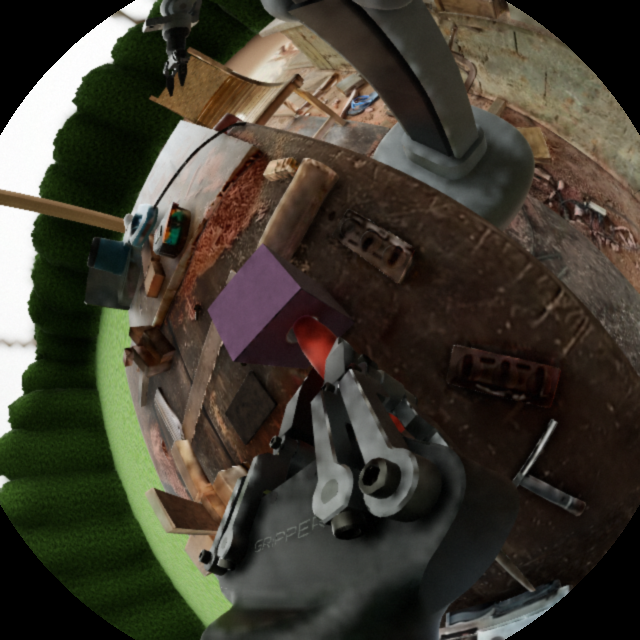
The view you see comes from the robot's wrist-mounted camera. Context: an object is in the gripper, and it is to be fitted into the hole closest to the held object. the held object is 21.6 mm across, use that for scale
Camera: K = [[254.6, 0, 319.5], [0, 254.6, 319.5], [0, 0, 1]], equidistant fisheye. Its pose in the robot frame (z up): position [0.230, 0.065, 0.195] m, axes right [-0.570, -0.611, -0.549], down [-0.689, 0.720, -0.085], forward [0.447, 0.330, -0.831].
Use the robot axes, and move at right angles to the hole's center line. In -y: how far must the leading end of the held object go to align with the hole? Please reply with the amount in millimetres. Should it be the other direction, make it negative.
-6.0
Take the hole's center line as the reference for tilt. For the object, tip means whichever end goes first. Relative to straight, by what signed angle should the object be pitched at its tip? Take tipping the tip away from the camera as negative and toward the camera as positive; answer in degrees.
+3°
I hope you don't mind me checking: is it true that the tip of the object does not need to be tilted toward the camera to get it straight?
No
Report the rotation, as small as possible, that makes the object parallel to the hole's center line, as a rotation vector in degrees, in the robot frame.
[0, -2, -2]
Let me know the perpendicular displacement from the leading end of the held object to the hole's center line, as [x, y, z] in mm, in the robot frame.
[0.0, 6.0, -7.1]
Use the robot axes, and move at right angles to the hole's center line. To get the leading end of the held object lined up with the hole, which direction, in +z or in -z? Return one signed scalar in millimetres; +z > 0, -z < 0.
-7.1
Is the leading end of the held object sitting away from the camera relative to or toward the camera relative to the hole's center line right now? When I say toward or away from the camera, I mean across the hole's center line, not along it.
toward
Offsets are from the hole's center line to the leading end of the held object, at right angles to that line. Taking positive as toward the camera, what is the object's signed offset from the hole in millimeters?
+9.0 mm
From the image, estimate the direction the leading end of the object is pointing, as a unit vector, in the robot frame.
[1.00, 0.04, -0.04]
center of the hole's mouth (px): (302, 330)
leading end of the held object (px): (301, 323)
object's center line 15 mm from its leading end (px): (315, 339)
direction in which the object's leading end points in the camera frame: [-0.57, -0.65, 0.50]
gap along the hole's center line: 0.5 mm
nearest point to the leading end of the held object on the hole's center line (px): (303, 330)
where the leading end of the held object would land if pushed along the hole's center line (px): (301, 322)
